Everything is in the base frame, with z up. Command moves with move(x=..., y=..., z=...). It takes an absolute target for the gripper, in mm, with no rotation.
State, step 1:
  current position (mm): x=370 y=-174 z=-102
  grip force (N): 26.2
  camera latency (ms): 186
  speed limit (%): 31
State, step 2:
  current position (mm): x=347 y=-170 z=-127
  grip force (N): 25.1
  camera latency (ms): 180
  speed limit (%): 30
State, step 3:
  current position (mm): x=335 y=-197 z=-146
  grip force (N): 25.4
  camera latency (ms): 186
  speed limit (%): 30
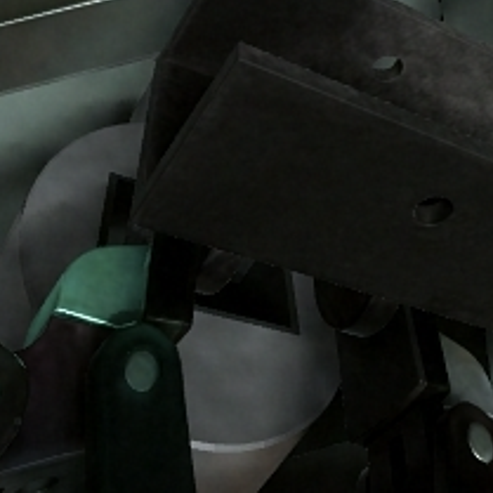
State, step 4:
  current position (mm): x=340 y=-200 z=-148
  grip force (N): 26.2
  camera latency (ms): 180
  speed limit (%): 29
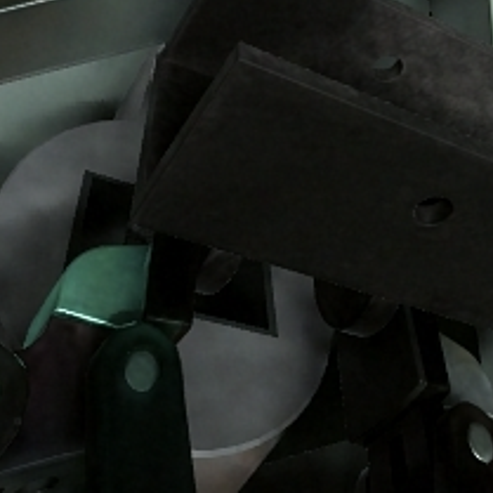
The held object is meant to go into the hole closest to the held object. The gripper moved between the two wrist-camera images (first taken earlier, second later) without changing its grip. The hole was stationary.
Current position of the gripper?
x=340 y=-200 z=-148
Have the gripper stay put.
move(x=340, y=-200, z=-148)
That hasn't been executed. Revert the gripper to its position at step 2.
move(x=347, y=-170, z=-127)
